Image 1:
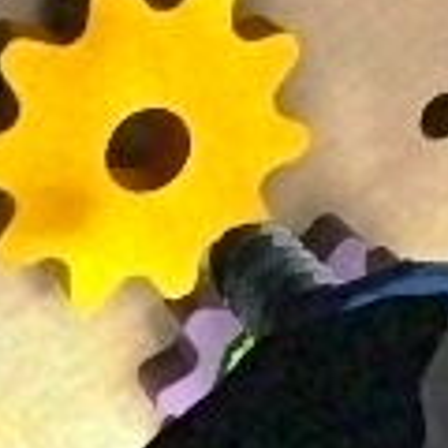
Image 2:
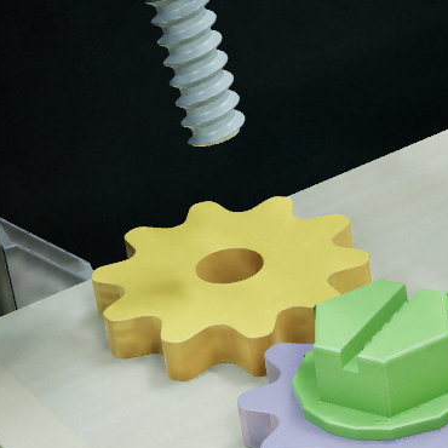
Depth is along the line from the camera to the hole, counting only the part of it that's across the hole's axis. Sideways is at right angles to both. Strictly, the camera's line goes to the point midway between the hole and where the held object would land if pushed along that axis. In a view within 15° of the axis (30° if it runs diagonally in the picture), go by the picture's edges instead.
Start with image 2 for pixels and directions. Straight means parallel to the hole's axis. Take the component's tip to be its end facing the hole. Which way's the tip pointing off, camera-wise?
Toward the camera.
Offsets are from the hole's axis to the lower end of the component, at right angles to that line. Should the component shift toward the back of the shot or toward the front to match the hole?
Toward the back
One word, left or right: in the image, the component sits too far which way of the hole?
right
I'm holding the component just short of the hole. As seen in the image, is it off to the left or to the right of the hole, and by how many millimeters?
To the right, 1.4 mm
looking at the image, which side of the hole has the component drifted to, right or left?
right
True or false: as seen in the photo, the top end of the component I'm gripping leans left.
True
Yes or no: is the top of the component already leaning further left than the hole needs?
yes
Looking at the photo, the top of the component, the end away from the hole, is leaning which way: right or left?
left
